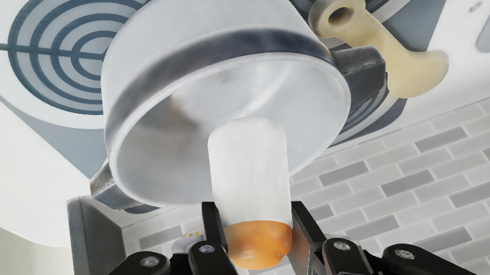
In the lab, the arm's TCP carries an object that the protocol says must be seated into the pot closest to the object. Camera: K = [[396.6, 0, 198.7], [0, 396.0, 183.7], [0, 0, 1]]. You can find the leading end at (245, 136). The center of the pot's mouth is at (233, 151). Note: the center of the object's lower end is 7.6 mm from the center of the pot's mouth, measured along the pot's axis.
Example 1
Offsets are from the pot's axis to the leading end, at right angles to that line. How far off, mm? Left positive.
-8.1 mm
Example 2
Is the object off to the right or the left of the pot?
It's off to the right.
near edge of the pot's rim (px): (202, 78)
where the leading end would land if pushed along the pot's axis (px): (240, 123)
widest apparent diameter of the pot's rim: 241 px
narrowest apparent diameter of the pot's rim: 125 px
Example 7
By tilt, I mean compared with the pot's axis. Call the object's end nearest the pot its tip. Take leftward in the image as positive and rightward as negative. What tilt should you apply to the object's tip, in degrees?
14°
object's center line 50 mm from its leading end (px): (255, 242)
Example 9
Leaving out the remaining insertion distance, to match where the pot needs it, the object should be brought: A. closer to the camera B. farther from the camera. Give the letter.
B
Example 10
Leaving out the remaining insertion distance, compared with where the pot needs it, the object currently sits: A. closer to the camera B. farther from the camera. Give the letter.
A
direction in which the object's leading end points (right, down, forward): [-0.03, -0.90, 0.44]
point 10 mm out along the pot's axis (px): (239, 167)
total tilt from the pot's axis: 14°
